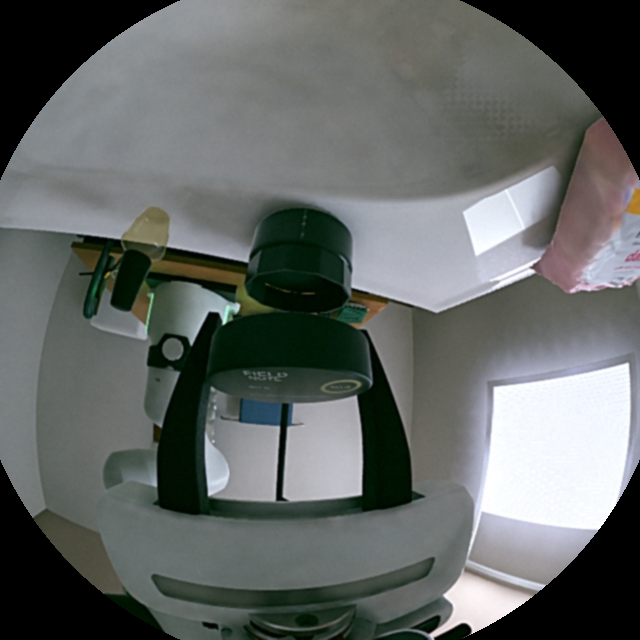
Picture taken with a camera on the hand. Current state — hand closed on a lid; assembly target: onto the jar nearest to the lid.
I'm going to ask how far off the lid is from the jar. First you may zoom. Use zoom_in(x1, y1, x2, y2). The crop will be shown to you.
zoom_in(190, 170, 470, 450)
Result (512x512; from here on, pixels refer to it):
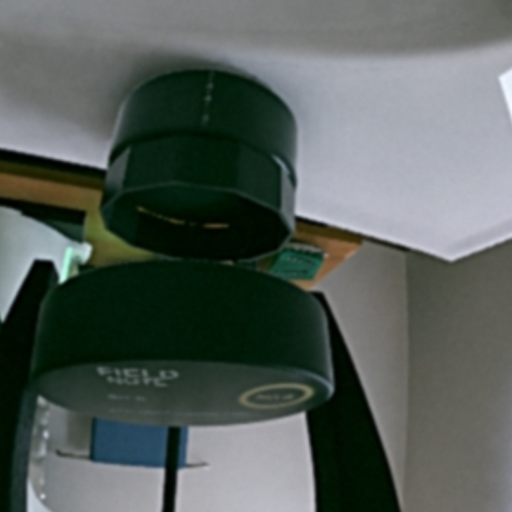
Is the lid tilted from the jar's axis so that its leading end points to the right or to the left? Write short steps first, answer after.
Leading end at (182, 329)
10 mm back along its center line: (181, 366)
If it were straight, that would be at (178, 368)
The difference has a component of 2.8 px to the right
At about 3.98 px/mm, that's 2.8 / 3.98 = 0.7 mm
Its tail end leans asin(0.7 / 10) = 4° that way, so its leading end points to the left
So: left
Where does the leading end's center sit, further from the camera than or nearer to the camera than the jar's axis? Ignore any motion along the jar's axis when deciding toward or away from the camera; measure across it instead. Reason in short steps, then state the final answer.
Leading end at (182, 329), jar at (194, 231)
Gap along the axis ≈ 38.0 mm
Pushed straight on, it lands at (197, 197)
Its miss has a component of 33.7 px nearer to the camera
Scale that way ≈ 1.33 px/mm
Offset = 33.7 / 1.33 = 25.3 mm
So: nearer
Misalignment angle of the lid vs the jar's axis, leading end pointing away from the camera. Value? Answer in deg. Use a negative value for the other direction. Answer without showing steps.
+12
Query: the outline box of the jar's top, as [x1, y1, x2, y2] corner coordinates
[99, 184, 291, 262]
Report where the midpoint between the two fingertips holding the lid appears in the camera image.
(182, 286)
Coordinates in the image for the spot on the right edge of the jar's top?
(289, 242)
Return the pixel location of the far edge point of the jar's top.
(191, 261)
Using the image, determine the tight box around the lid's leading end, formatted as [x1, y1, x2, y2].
[41, 255, 325, 369]
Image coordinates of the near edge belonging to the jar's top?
(200, 184)
